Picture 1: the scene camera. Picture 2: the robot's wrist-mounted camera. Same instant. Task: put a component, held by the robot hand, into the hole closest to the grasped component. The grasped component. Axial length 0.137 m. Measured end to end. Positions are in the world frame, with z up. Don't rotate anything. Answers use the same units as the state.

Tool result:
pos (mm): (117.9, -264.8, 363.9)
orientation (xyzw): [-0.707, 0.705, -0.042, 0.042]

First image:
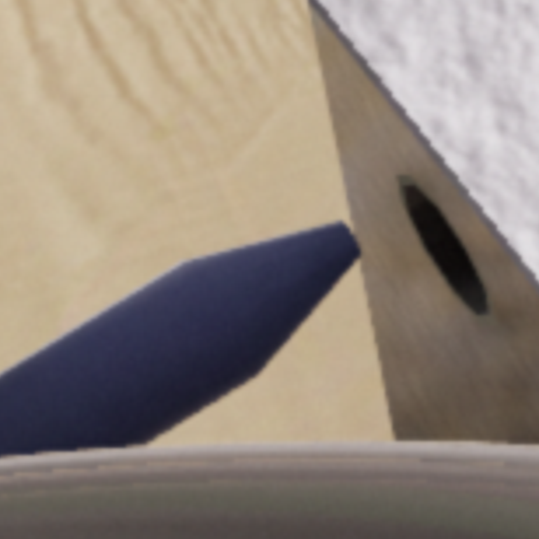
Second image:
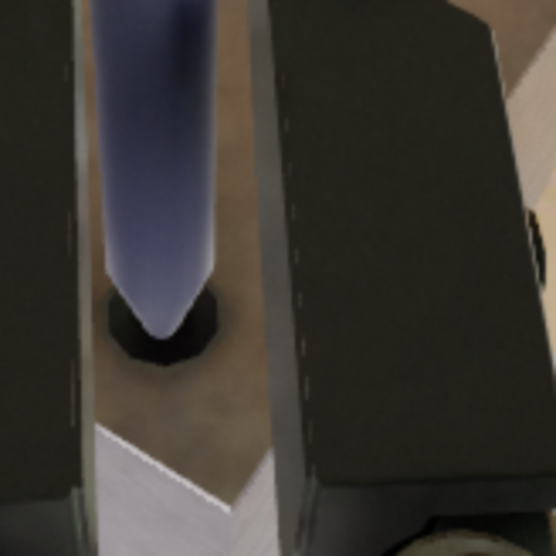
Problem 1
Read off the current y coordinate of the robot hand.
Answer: -264.8 mm
